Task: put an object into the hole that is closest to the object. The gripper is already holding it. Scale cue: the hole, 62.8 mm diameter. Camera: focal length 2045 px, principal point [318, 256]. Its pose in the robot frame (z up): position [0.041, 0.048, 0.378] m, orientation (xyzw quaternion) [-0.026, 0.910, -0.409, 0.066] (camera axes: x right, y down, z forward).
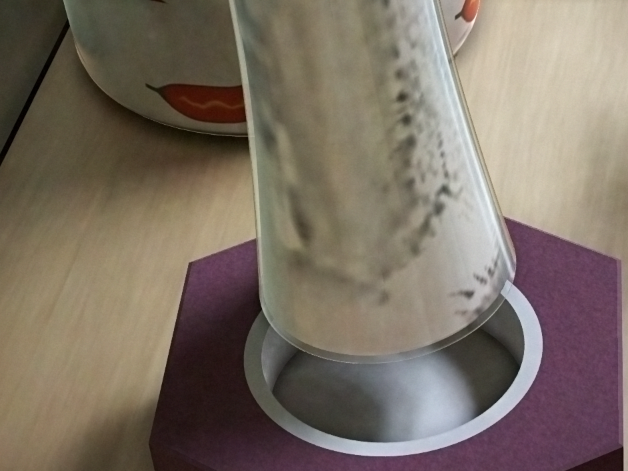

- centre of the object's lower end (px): [387, 277]
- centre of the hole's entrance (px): [392, 346]
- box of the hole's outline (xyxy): [262, 259, 524, 442]
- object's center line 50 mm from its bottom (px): [354, 110]
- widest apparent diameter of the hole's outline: 263 px
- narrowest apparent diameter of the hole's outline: 181 px
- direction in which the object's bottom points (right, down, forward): [0.17, 0.76, 0.63]
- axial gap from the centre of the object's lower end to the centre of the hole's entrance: 0.0110 m
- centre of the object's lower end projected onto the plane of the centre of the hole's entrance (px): [391, 311]
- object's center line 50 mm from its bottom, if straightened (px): [370, 111]
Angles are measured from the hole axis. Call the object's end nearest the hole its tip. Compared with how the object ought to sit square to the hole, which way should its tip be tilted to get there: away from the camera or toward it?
Away from the camera
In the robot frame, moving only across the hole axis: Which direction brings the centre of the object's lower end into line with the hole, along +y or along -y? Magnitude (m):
+y, 0.0125 m
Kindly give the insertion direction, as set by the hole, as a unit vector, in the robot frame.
[0.00, 0.00, -1.00]
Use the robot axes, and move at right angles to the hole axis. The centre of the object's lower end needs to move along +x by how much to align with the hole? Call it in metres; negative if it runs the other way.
-0.0012
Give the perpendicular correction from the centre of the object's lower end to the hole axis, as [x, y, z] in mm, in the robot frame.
[-1.2, 12.5, 0.0]
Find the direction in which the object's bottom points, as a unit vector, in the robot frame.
[-0.07, 0.02, -1.00]
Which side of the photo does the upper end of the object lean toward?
The left.
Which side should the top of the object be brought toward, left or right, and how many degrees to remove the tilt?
Right, 3.9°
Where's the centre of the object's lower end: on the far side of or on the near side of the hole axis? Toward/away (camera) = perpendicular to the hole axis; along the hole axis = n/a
far side
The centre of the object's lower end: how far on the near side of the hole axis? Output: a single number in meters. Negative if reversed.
-0.0126
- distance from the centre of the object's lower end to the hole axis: 0.0126 m
